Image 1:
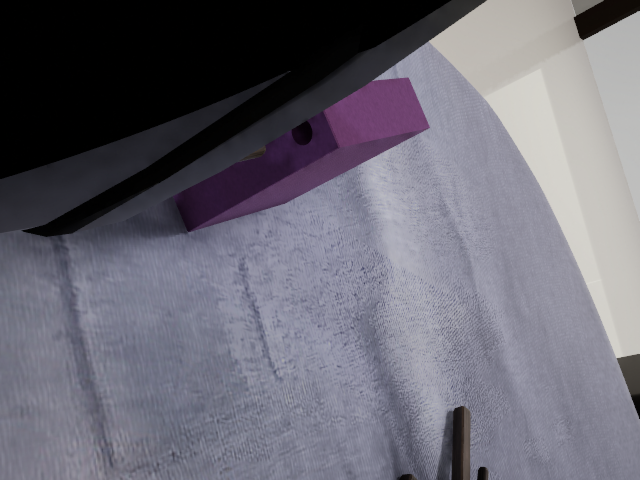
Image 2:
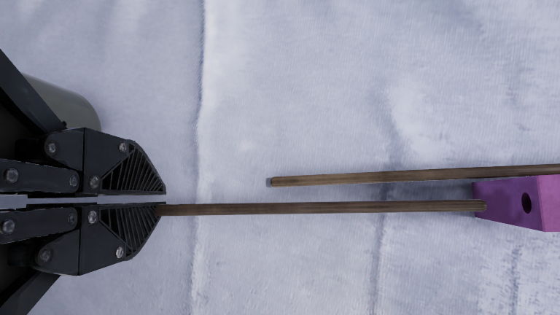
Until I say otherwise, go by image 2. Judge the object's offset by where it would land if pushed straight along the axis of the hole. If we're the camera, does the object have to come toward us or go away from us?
toward us
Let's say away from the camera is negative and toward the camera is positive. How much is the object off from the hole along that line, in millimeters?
-6.4 mm
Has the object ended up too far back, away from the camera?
Yes
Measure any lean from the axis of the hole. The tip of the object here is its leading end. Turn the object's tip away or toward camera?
away
